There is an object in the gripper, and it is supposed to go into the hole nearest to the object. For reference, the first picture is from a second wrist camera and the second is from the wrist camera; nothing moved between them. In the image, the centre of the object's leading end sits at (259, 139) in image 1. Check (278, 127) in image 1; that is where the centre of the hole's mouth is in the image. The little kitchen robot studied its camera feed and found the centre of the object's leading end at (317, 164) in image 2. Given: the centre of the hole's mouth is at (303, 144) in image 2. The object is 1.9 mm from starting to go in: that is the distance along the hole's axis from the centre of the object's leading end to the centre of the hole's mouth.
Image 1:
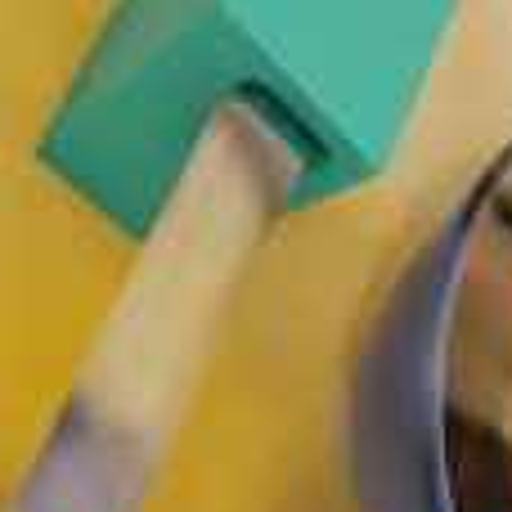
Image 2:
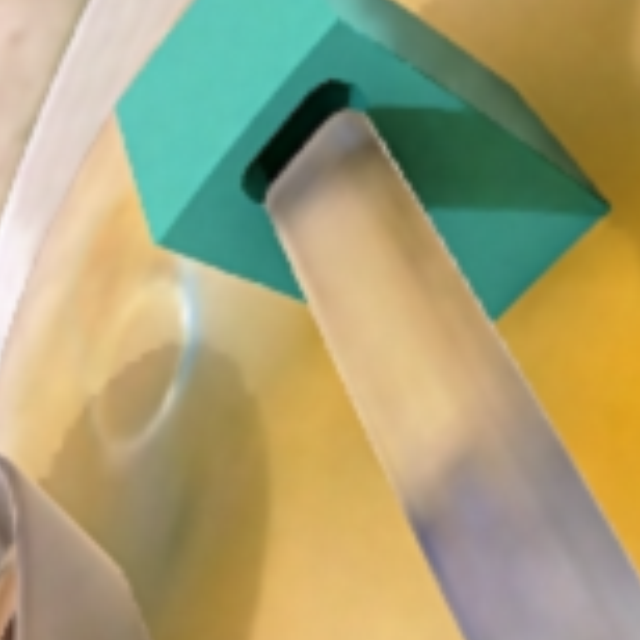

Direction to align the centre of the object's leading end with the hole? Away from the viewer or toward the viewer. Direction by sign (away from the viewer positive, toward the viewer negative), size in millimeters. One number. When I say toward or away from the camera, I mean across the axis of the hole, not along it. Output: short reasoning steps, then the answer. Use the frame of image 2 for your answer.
Image 2: leading end at (317, 164), hole at (303, 144)
Image 1: leading end at (259, 139), hole at (278, 127)
Let g be the gap along the axis, d the offset away from image 2's camera, and s the offset to the right in image 2
s ≈ 0.3 mm
In image 2 it looks 3.3 mm out along the axis: 0.57 g + 0.82 d = 3.3
In image 1 it looks -2.0 mm across the axis (right is positive): -0.82 d + 0.58 s = -2.0
Solving: g = 2.0 mm, d = 2.7 mm
Answer: -2.7
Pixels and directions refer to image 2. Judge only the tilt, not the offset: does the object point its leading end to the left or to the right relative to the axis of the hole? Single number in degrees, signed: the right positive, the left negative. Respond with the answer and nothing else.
0
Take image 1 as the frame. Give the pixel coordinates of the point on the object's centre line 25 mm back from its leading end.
(197, 263)
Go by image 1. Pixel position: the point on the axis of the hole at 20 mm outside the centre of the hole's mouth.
(230, 227)
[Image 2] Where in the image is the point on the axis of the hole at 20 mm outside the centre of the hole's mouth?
(348, 228)
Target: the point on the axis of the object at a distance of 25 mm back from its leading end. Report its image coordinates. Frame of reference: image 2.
(376, 277)
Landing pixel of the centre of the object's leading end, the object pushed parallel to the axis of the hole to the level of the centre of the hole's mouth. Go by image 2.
(313, 156)
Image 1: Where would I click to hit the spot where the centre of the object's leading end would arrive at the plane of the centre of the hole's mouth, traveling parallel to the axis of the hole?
(263, 130)
